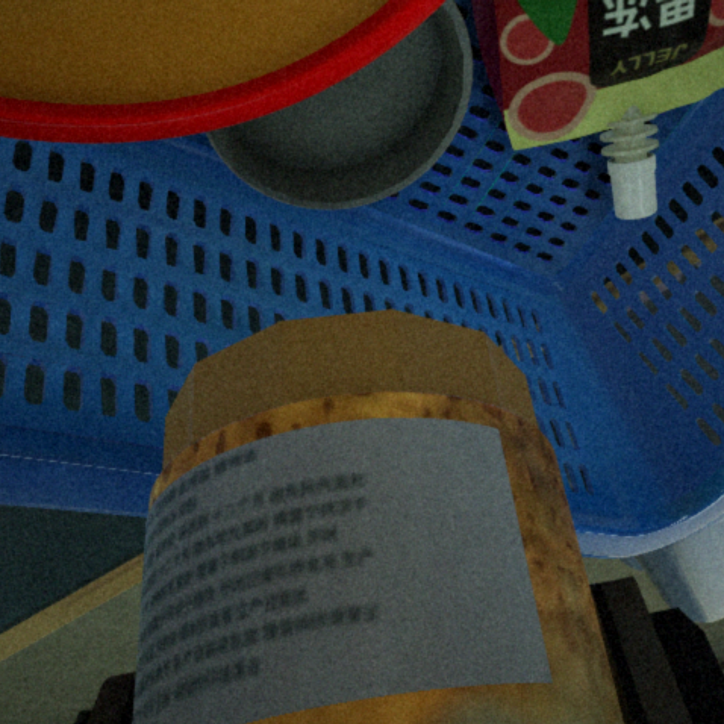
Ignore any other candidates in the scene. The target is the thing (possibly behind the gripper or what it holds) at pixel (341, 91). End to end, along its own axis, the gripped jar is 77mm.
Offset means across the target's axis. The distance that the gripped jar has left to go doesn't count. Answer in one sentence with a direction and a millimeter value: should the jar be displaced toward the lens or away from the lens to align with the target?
It should be displaced 10.3 mm toward the lens.

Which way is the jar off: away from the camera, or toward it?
away

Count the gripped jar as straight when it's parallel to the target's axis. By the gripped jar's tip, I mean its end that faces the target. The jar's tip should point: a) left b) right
a

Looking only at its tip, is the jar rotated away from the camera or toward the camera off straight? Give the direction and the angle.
Toward the camera, 8°

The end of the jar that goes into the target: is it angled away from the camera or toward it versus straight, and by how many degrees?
Toward the camera, 8°

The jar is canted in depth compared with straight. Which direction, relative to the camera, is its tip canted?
Toward the camera

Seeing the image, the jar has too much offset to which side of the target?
The left

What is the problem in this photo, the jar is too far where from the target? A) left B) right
A

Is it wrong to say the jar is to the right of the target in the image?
Yes
